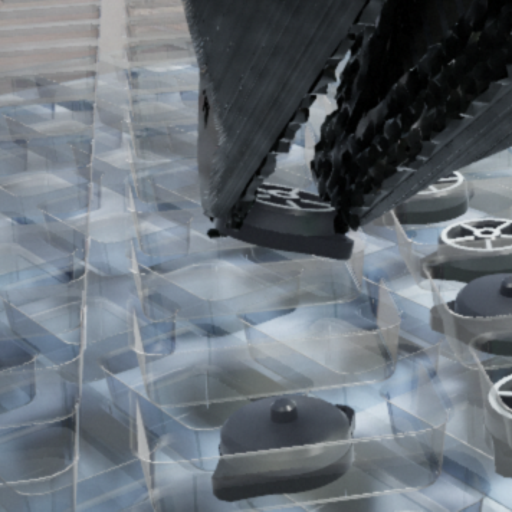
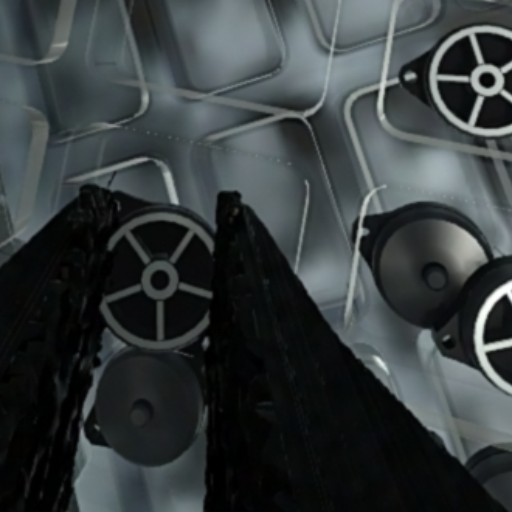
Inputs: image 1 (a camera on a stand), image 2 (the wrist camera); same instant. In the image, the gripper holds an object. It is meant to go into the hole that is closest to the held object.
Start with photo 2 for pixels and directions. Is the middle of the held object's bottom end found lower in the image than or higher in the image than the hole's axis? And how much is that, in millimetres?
Lower, 4.8 mm
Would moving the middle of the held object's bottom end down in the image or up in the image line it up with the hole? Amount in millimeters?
Up, 4.8 mm
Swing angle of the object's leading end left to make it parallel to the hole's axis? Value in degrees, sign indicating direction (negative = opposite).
-16
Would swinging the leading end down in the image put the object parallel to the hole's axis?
No
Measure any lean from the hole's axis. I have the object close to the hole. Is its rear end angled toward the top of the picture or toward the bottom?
Top
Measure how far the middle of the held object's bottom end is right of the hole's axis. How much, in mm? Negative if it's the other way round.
1.6
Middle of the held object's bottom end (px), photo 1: (275, 235)
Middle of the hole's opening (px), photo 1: (263, 306)
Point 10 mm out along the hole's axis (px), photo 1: (258, 248)
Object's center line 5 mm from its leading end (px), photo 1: (281, 204)
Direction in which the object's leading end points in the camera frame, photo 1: [-0.20, 0.96, 0.21]
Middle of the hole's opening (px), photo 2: (175, 220)
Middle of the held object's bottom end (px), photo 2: (160, 271)
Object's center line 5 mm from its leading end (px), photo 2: (160, 277)
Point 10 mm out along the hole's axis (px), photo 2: (157, 231)
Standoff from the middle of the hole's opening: 13.6 mm
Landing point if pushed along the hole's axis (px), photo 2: (184, 251)
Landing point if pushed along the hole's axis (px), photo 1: (281, 315)
